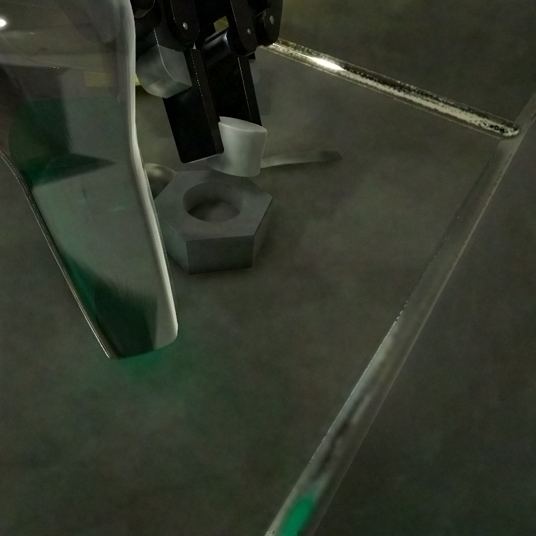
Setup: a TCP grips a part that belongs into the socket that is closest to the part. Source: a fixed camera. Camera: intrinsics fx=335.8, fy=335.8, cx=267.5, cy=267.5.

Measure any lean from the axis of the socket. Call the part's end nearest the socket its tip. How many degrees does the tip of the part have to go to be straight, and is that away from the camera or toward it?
17.5°, away from the camera

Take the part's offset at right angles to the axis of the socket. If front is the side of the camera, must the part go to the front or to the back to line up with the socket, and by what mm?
To the front, 15.1 mm.

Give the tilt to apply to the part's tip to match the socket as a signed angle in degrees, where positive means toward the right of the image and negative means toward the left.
+9.1°

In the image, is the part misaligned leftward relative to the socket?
No

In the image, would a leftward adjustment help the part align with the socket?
Yes

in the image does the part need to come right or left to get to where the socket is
left
